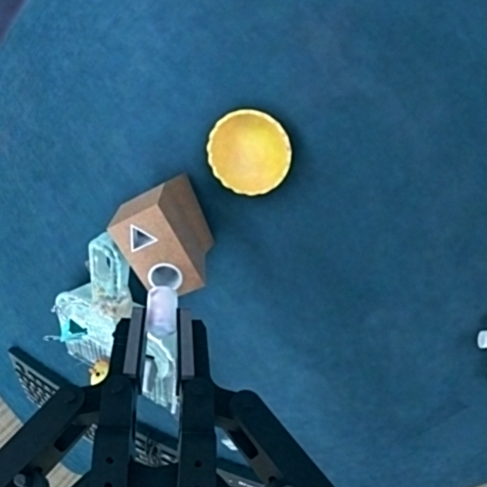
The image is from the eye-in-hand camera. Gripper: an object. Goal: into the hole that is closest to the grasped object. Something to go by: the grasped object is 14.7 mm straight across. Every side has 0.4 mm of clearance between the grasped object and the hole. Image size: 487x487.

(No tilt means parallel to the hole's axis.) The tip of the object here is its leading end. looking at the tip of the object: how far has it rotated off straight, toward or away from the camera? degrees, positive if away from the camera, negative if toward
-22°

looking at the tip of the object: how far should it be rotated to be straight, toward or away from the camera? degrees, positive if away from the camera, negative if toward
+22°

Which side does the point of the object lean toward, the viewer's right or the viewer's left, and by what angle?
The viewer's left, 7°
